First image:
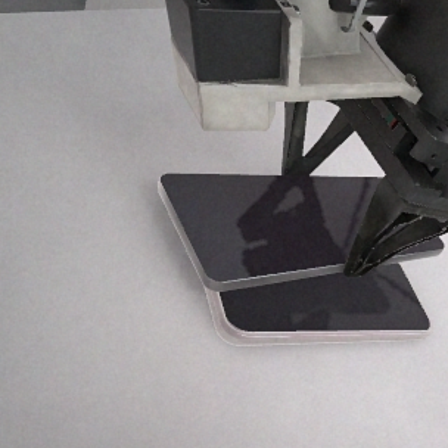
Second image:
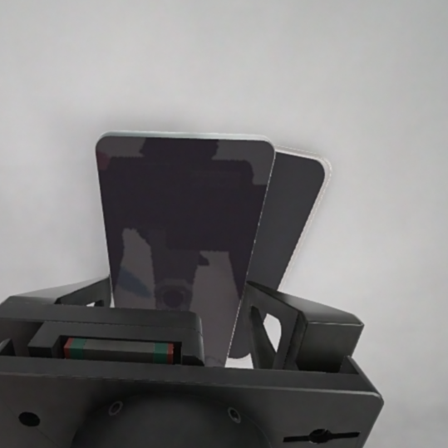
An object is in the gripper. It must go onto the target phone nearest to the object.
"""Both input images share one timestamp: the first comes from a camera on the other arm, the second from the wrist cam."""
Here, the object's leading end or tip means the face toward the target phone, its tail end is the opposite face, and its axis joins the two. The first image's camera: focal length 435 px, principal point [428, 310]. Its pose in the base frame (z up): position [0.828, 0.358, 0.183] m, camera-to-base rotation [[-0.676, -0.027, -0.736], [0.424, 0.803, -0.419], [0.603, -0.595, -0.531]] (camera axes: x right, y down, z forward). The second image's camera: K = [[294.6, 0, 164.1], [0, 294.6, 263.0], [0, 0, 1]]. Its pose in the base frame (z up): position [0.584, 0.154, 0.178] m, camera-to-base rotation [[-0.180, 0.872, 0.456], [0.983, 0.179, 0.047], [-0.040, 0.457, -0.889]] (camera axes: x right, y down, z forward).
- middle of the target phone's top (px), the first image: [333, 285]
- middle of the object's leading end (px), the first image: [322, 226]
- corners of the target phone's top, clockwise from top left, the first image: [198, 224], [396, 256], [435, 331], [229, 333]
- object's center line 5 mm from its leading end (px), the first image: [325, 221]
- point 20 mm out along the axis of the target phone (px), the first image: [349, 264]
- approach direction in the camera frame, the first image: [-0.60, 0.60, 0.53]
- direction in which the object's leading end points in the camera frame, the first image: [-0.49, 0.57, 0.66]
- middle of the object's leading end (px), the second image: [176, 282]
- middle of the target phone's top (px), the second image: [229, 269]
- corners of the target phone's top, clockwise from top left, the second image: [201, 135], [333, 162], [248, 361], [154, 345]
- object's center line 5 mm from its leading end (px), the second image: [176, 288]
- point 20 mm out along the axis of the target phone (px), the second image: [234, 286]
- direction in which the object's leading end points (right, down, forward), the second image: [0.05, -0.60, 0.80]
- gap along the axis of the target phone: 17.7 mm
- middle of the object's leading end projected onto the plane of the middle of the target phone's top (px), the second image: [176, 268]
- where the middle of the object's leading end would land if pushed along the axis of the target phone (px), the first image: [309, 245]
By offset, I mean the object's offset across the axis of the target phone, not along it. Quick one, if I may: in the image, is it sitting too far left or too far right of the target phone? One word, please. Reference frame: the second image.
left
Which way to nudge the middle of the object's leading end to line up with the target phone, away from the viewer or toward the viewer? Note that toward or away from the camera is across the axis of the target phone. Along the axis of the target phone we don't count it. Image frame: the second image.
away
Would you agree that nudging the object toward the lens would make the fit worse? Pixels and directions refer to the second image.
Yes
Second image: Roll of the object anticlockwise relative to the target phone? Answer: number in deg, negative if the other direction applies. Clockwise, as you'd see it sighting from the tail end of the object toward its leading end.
+9
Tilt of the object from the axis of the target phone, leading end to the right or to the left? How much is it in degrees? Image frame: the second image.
2 degrees right
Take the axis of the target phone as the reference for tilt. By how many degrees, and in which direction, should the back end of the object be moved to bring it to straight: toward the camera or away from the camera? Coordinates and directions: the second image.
9°, toward the camera
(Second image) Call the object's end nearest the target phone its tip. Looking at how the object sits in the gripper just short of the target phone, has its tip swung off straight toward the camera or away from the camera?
Its tip has swung 9° toward the camera.
